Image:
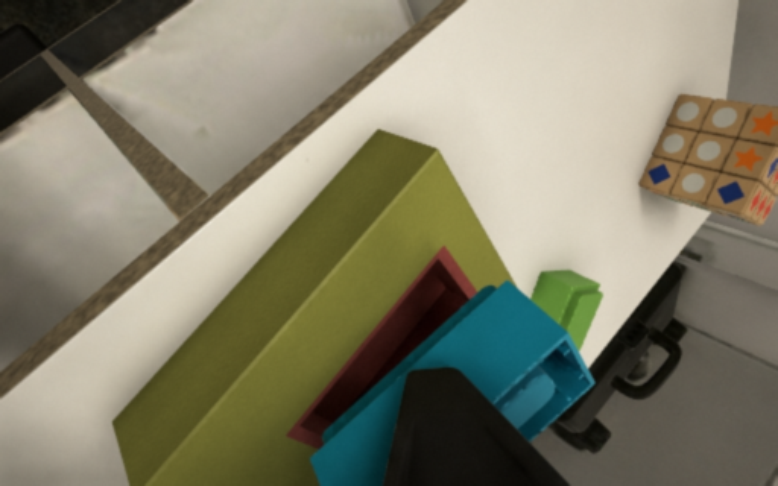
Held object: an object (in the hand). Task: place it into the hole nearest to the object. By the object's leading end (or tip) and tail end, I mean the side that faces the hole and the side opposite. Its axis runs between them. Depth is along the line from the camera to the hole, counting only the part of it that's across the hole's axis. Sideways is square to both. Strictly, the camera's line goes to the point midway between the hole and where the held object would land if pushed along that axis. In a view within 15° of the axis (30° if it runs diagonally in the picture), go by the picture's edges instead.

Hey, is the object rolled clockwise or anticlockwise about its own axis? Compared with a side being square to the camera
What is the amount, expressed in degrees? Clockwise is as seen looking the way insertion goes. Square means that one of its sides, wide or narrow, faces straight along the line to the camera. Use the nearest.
Anticlockwise, 8.6°
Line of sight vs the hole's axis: 54.6°
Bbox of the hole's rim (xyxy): [299, 258, 474, 452]
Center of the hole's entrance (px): [396, 359]
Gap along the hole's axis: 23 mm

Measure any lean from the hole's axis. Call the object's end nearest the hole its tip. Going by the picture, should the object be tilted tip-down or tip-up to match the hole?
tip-down

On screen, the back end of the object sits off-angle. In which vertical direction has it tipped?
Down

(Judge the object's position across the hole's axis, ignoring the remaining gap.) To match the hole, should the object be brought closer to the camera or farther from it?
Farther

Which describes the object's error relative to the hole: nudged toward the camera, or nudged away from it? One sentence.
It's nudged toward the camera.
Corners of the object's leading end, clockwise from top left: [316, 437], [490, 279], [520, 324], [370, 459]

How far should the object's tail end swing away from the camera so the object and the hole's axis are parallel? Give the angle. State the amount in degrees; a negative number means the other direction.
0.4
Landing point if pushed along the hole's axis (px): [376, 333]

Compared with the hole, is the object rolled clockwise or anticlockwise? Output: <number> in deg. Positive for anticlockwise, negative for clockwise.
0.9
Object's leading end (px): [426, 376]
